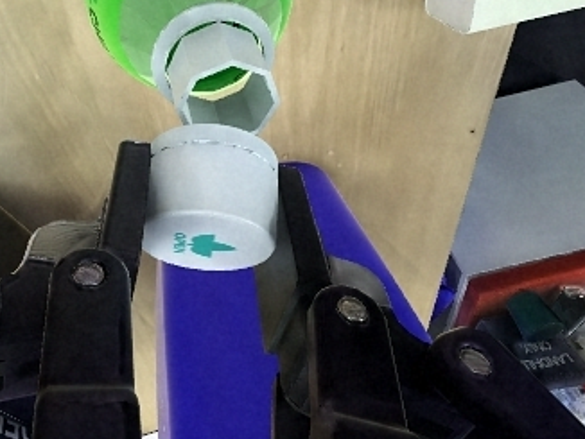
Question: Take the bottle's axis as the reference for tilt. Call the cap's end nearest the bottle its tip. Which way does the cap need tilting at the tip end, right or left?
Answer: Left

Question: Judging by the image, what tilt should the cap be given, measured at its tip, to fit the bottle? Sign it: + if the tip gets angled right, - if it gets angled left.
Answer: -17°

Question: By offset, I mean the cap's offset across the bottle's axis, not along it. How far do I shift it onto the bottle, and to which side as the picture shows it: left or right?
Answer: 7.3 mm to the right

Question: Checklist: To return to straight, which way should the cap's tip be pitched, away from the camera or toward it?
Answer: The tip should be pitched 12° away from the camera.

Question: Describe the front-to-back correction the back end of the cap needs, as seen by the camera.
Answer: Leaning toward the camera

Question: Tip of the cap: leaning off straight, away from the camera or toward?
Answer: Toward

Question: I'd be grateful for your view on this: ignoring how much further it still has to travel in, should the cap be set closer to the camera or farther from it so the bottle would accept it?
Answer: closer

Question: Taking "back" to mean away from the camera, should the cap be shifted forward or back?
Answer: forward
